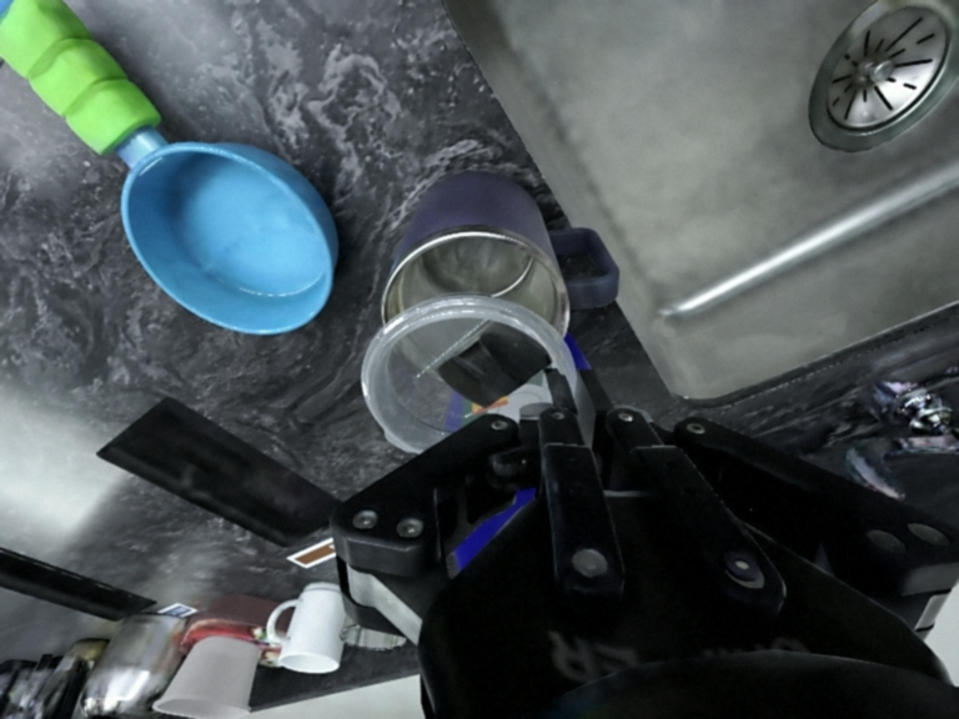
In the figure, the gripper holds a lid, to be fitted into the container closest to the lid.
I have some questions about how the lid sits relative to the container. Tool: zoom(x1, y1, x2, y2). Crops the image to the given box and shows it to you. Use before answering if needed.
zoom(310, 150, 610, 450)
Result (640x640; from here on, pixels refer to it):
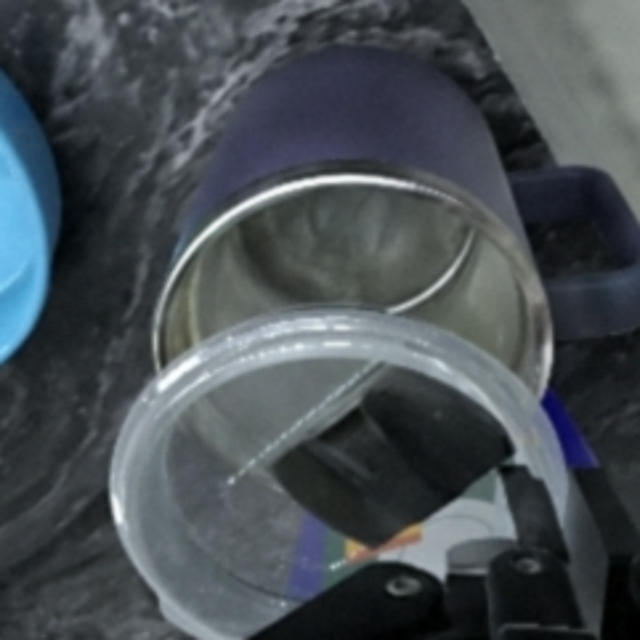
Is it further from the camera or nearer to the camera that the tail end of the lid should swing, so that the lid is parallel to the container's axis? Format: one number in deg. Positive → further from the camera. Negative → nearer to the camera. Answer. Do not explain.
1.9
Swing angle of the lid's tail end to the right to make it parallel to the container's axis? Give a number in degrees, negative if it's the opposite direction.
0.1
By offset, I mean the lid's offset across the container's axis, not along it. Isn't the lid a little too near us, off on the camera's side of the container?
No
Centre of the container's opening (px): (352, 367)
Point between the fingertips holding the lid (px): (545, 514)
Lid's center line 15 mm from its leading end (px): (339, 516)
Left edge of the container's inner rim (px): (165, 361)
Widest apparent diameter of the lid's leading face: 376 px
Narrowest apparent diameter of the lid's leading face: 296 px
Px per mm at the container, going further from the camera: 3.7
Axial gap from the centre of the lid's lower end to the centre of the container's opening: 25.0 mm
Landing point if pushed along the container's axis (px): (343, 399)
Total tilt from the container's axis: 1.9 degrees
